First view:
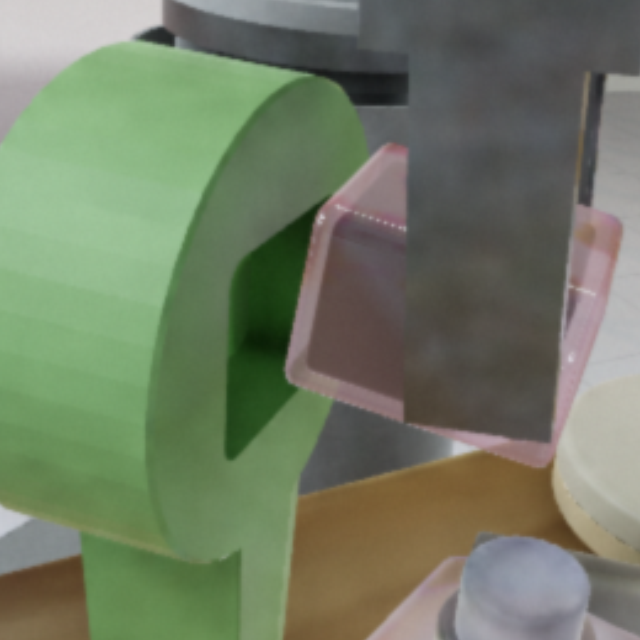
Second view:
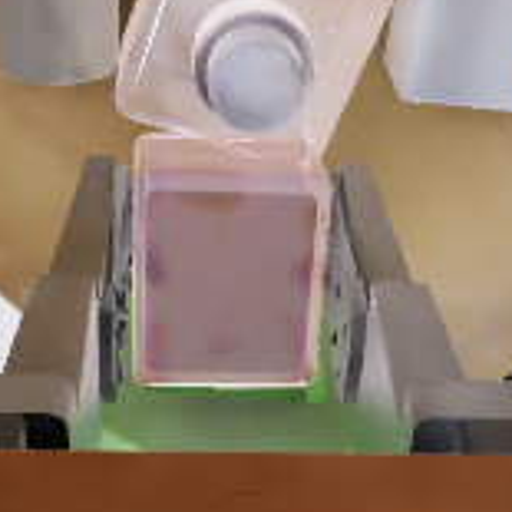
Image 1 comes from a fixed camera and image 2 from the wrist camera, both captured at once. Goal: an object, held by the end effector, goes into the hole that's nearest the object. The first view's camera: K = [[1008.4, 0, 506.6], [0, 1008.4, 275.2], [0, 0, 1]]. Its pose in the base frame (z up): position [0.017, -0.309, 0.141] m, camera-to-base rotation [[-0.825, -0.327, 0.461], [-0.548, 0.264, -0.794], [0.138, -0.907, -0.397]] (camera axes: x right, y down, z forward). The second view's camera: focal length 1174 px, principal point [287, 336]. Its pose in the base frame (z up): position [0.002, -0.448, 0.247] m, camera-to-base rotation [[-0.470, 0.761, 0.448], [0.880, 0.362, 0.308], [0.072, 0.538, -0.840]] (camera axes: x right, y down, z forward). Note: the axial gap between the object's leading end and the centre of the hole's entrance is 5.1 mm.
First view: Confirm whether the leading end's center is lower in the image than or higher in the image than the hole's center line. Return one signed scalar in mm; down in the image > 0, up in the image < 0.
-9.5
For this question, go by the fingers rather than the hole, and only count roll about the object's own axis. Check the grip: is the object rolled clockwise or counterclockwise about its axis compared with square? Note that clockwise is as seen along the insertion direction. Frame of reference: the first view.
Counterclockwise
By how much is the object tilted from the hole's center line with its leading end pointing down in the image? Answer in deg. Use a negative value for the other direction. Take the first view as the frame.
-5.3
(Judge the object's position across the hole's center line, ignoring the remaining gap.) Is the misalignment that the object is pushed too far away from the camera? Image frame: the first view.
No
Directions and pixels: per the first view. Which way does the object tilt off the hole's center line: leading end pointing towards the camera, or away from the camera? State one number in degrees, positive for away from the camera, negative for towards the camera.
-6.5
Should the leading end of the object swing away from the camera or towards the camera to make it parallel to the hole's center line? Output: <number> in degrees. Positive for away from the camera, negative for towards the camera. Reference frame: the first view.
6.5
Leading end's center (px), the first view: [336, 255]
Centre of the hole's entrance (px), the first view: [284, 320]
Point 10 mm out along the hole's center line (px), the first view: [358, 338]
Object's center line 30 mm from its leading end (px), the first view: [564, 331]
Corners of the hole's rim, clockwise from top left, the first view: [230, 267], [338, 188], [325, 360], [223, 471]
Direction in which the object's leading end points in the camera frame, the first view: [-0.95, -0.32, 0.05]
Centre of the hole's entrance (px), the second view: [232, 351]
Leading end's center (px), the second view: [219, 355]
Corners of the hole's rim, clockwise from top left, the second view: [144, 303], [313, 318], [328, 404], [139, 390]
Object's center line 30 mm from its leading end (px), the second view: [229, 175]
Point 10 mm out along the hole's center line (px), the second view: [239, 301]
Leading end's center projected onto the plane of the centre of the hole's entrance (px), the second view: [216, 381]
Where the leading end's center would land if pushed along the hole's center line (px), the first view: [298, 246]
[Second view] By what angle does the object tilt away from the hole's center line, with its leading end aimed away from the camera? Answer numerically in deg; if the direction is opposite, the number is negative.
-7.3
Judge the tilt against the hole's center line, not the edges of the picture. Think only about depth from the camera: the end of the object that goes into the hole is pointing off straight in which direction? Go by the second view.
Toward the camera
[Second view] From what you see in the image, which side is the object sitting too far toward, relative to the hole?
The left
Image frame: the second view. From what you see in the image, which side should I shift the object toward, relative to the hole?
The right
